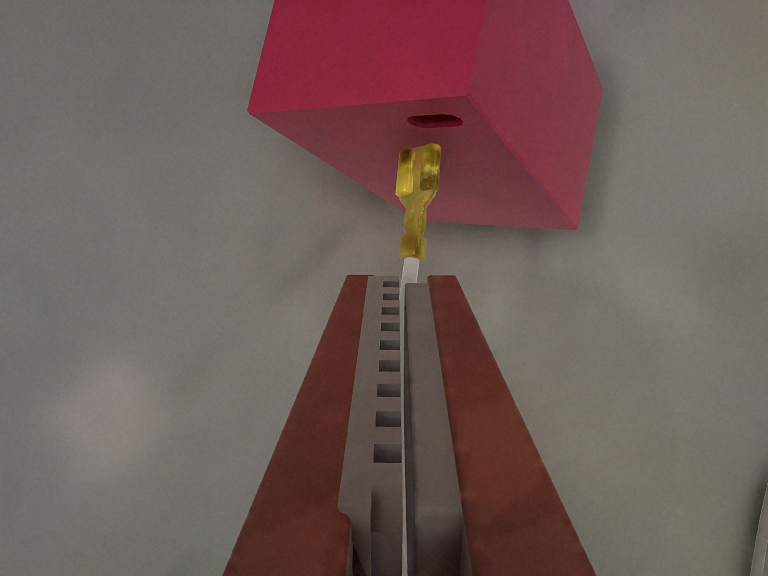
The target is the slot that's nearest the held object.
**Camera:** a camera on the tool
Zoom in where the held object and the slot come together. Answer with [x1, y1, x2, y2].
[280, 60, 540, 320]
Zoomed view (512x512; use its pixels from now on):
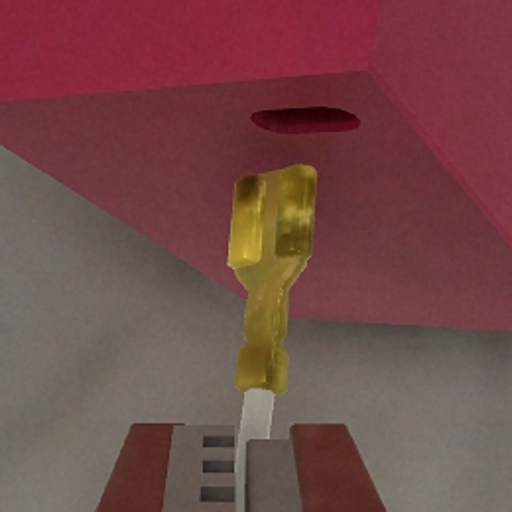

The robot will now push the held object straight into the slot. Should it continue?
No. Tilt the held object's rear end 9° to the left and 8° further from the camera, pivoting on its leading end. Shift the held object 1.4 mm to the right and 6.6 mm nearer to the camera. Then push it straight in.

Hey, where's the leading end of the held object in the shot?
(275, 170)

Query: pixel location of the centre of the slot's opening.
(304, 120)

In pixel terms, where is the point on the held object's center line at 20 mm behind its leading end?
(267, 412)

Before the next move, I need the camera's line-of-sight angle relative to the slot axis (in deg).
66°

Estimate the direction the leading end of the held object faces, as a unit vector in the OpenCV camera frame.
[0.05, -0.97, 0.24]

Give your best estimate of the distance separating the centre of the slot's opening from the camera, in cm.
8.2 cm

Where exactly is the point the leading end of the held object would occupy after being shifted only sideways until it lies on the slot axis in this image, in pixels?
(300, 141)

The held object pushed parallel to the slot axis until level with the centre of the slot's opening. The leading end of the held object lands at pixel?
(279, 151)

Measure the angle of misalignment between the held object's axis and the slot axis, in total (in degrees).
13°
